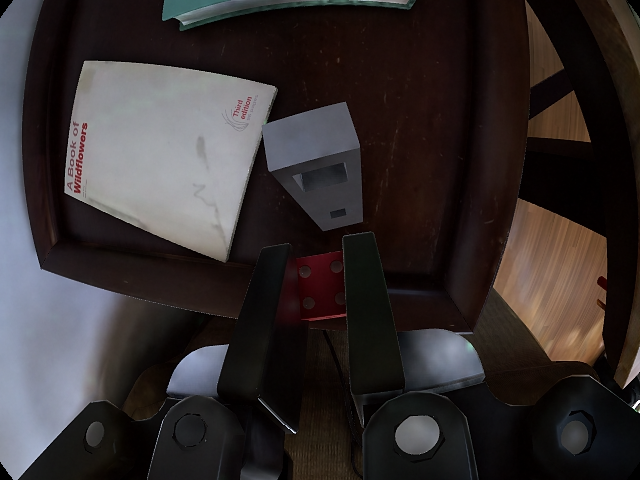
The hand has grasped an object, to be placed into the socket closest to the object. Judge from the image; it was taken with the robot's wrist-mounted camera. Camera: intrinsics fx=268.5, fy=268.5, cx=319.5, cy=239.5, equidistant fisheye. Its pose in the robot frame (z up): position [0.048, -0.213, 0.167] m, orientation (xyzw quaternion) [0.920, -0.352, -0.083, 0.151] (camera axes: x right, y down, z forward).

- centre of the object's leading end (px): (323, 261)
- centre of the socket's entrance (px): (322, 178)
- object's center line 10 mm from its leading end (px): (328, 298)
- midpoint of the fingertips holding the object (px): (324, 271)
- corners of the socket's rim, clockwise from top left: (291, 175), (345, 161), (348, 181), (303, 192)
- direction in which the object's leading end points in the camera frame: [-0.12, -0.94, 0.33]
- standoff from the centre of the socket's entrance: 26 mm
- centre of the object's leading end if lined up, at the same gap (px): (341, 259)
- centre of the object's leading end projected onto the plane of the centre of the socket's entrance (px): (304, 171)
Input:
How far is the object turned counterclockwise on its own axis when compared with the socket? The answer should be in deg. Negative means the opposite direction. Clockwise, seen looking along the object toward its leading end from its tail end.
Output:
-1
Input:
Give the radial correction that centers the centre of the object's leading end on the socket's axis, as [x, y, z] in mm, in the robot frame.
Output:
[1.6, -5.5, -7.8]
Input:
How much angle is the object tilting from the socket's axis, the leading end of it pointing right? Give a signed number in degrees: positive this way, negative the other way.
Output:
4
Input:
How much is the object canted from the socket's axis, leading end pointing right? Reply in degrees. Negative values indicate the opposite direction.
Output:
4
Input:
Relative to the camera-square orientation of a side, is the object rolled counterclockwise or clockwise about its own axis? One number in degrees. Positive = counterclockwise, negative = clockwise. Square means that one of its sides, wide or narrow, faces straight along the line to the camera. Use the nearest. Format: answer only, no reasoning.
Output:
8
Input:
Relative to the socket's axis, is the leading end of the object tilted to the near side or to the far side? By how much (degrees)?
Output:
far side, 10 degrees
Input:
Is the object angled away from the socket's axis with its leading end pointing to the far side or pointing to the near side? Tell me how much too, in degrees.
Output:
far side, 10 degrees
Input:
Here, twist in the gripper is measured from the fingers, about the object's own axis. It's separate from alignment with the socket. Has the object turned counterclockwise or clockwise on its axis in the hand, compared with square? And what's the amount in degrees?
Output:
0 degrees
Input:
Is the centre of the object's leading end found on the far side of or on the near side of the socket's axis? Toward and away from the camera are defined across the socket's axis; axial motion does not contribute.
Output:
near side
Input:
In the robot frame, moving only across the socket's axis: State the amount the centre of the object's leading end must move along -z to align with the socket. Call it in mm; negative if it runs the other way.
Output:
8
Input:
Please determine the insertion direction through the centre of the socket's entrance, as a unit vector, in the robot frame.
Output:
[0.40, 0.78, -0.47]
